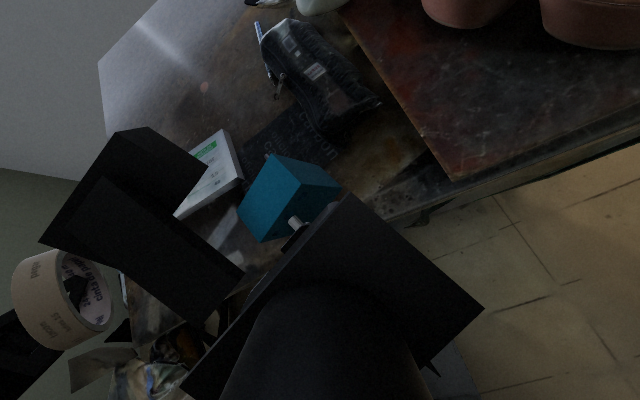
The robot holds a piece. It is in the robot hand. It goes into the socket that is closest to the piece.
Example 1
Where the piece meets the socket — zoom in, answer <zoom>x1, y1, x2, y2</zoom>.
<zoom>240, 170, 340, 270</zoom>
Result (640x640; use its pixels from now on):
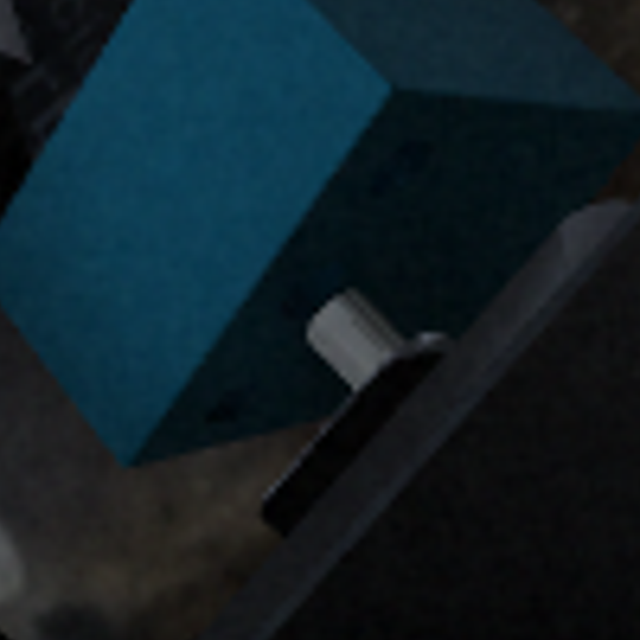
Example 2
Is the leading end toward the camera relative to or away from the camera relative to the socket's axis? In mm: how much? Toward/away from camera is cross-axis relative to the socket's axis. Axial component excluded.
Hard to tell from this view: probably between 6.0 mm toward and 4.0 mm away. A closer look or another angle would help.
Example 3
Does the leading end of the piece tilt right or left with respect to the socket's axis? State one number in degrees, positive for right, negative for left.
-2
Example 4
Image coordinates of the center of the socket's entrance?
[313, 291]
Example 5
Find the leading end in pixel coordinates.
[334, 316]
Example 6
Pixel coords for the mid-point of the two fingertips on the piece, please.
[538, 523]
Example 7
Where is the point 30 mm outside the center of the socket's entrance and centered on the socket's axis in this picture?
[447, 444]
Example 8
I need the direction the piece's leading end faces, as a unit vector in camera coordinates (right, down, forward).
[-0.68, -0.64, 0.37]
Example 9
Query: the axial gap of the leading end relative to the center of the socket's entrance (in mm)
4.9 mm
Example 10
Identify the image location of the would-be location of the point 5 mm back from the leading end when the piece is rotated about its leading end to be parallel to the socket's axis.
[356, 340]
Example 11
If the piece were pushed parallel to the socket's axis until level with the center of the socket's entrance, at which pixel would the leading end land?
[314, 292]
